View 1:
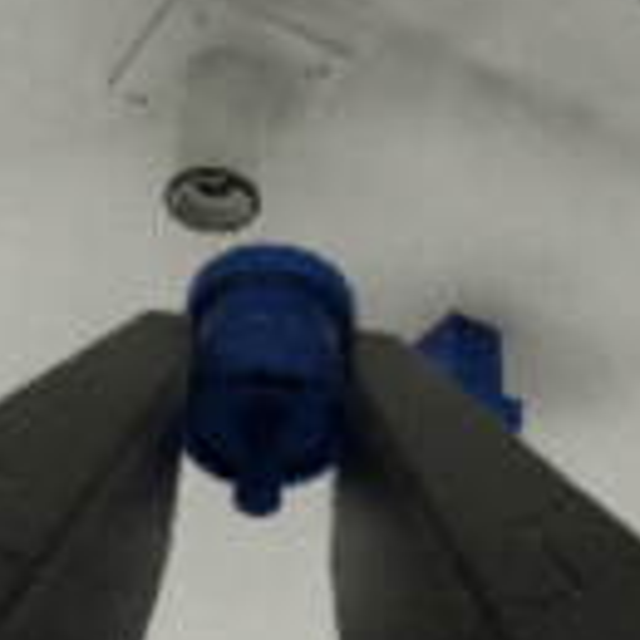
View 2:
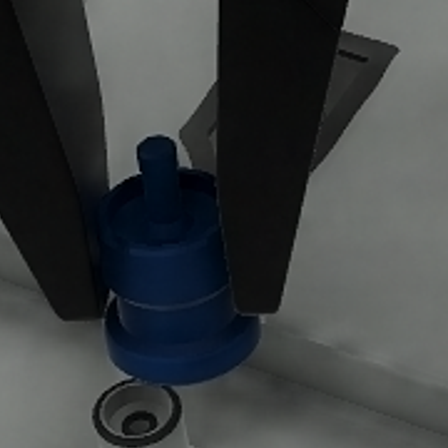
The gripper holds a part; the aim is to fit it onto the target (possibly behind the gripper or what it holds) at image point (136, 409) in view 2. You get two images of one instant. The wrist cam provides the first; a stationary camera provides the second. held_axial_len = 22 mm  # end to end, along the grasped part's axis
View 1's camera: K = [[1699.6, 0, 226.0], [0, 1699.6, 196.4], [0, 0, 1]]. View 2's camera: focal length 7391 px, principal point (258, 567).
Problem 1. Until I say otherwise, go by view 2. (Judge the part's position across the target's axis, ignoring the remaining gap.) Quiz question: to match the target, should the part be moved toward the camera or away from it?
Away from it

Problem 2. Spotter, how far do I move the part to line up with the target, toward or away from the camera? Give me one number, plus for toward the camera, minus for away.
-1.9 mm

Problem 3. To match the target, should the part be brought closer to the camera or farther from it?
Farther

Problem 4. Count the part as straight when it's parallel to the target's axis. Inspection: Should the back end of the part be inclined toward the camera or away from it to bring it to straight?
The back end should be inclined 10.9° toward the camera.

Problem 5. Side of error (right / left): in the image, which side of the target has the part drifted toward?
Right

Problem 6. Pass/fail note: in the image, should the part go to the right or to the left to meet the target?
To the left

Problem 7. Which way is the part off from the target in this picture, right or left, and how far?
Right, 5.7 mm

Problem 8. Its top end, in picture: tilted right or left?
right
